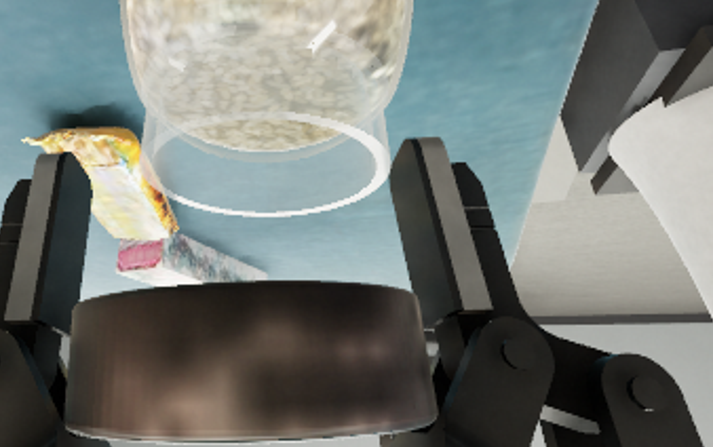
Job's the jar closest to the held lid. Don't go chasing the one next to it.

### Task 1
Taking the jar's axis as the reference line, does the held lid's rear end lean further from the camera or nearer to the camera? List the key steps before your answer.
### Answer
If it were straight, the held lid would be seen about 80° from end-on
It's seen about 84° from end-on
Its rear end leans 84 - 80 = 4° further from the camera, so its leading end points nearer to the camera
=> Further

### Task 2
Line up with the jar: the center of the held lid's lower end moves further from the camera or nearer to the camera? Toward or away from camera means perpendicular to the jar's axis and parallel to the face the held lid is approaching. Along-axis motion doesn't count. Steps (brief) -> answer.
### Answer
Leading end at (243, 306), jar at (262, 174)
Gap along the axis ≈ 32.8 mm
Pushed straight on, it lands at (245, 158)
Its miss has a component of 16.5 px nearer to the camera
Scale that way ≈ 1.77 px/mm
Offset = 16.5 / 1.77 = 9.3 mm
=> Further

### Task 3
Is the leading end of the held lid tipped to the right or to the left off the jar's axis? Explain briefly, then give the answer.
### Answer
Leading end at (243, 306)
10 mm back along its center line: (245, 361)
If it were straight, that would be at (242, 361)
The difference has a component of 3.4 px to the right
At about 5.27 px/mm, that's 3.4 / 5.27 = 0.6 mm
Its rear end leans asin(0.6 / 10) = 3° that way, so its leading end points to the left
=> Left

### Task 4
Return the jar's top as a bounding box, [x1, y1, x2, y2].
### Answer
[139, 110, 391, 216]

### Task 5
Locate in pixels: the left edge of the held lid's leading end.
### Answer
(81, 311)
